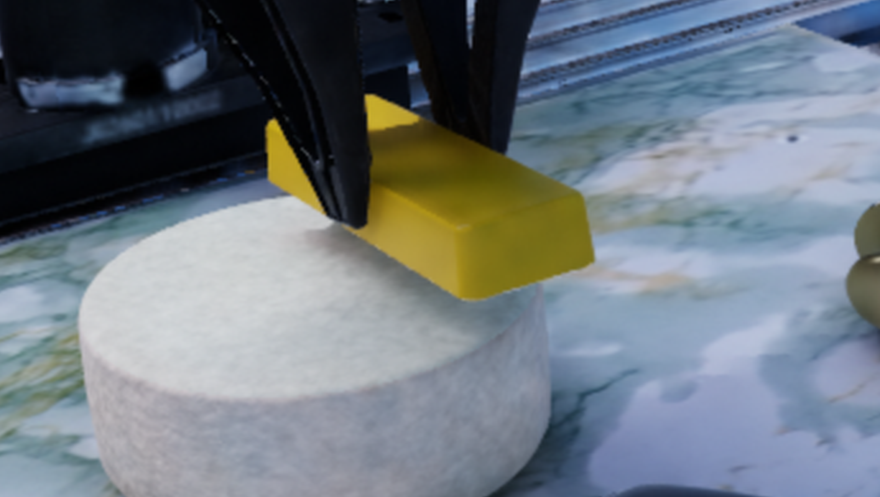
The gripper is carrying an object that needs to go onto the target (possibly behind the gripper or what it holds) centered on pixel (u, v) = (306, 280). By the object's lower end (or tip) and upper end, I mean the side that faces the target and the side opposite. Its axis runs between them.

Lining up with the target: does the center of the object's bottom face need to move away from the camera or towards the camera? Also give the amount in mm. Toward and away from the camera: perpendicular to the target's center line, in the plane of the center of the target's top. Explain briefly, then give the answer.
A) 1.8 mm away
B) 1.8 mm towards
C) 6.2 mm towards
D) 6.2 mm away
Lower end at (418, 219), target at (306, 280)
Gap along the axis ≈ 14.6 mm
Pushed straight on, it lands at (424, 281)
Its miss has a component of 12.5 px towards the camera
Scale that way ≈ 2.0 px/mm
Offset = 12.5 / 2.0 = 6.2 mm
Answer: D
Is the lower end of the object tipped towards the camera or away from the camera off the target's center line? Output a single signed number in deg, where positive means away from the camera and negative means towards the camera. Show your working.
If it were straight, the object would be seen about 66° from end-on
It's seen about 69° from end-on
Its upper end leans 69 - 66 = 3° away from the camera, so its lower end points towards the camera
Answer: -3
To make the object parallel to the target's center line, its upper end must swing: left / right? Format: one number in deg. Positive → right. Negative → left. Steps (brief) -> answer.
Lower end at (418, 219)
10 mm back along its center line: (413, 175)
If it were straight, that would be at (414, 176)
The difference has a component of 0.8 px left
At about 4.79 px/mm, that's 0.8 / 4.79 = 0.2 mm
Its upper end leans asin(0.2 / 10) = 1° that way, so its lower end points right
Answer: 1
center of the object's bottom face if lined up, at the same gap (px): (298, 220)
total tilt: 3 deg
